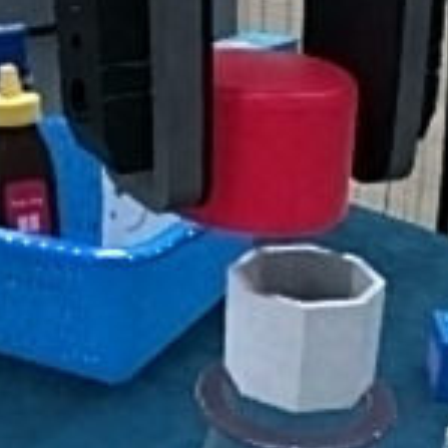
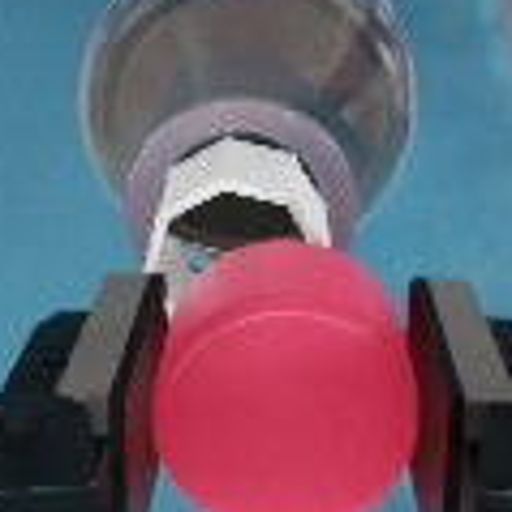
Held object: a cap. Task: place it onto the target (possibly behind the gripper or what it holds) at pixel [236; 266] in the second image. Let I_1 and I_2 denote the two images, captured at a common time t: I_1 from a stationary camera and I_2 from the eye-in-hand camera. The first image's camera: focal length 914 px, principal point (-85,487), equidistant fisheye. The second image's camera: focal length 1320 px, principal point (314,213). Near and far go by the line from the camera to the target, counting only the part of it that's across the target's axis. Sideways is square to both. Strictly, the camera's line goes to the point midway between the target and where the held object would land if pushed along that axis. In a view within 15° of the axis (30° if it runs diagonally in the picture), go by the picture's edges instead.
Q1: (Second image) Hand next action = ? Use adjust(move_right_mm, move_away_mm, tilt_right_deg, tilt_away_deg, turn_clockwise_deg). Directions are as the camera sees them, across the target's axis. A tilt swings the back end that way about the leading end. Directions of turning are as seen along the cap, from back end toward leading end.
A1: adjust(-6.7, -6.6, 0, 4, 0)
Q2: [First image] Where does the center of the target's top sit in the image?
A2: (306,273)
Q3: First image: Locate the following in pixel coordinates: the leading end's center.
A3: (249,195)
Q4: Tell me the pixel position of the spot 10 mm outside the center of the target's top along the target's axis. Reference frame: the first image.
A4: (309,213)
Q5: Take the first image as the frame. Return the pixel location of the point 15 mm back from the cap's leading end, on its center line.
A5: (253,101)
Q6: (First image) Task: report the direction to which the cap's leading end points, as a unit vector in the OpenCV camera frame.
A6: [0.12, 0.77, 0.63]
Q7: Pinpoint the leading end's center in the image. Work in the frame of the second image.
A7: (285,353)
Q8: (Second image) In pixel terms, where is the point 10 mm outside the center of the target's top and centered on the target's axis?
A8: (233,298)
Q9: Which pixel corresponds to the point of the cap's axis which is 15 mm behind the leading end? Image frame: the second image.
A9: (285,404)
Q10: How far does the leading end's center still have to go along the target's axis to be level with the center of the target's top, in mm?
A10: 11.6 mm
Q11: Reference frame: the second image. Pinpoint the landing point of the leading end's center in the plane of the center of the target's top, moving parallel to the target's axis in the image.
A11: (285,313)
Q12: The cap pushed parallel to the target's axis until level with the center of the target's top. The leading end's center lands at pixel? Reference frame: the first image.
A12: (248,264)
